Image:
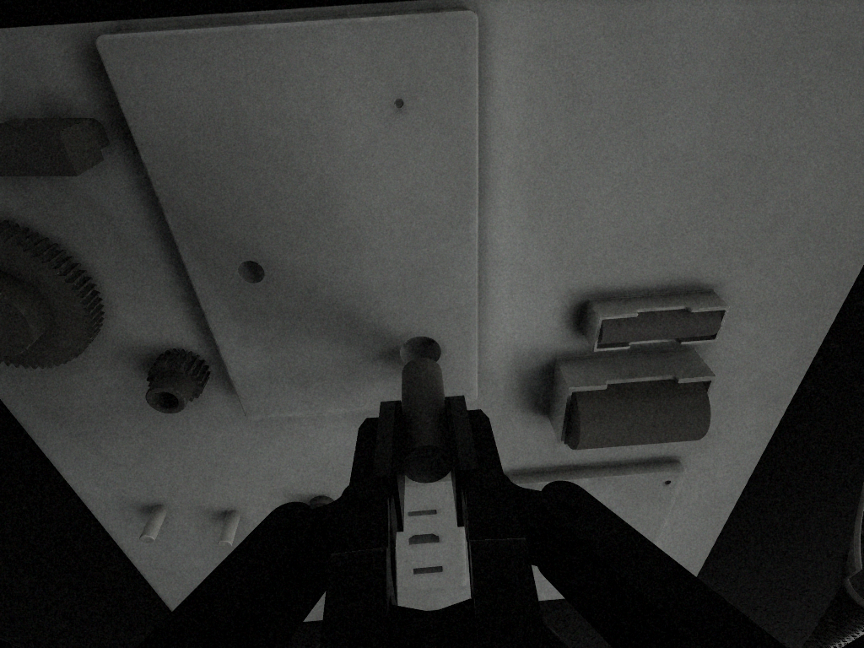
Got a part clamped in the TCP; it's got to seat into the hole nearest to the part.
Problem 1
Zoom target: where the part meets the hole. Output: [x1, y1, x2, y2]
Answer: [340, 290, 580, 530]
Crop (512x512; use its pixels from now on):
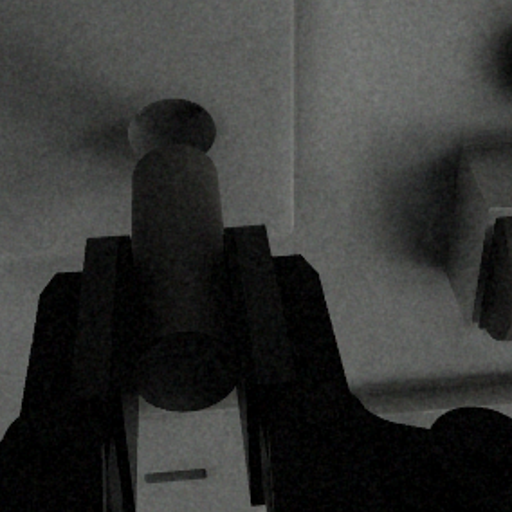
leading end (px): [175, 178]
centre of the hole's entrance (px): [172, 133]
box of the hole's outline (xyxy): [129, 99, 214, 166]
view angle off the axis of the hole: 39 deg
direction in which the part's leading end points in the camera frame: [-0.05, -0.49, 0.87]
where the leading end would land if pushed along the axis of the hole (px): [172, 140]
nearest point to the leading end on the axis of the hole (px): [174, 171]
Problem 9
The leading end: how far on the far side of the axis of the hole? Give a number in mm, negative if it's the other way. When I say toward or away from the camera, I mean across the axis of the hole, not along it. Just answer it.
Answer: +1.8
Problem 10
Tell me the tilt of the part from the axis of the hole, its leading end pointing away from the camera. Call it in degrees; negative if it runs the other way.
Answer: +6
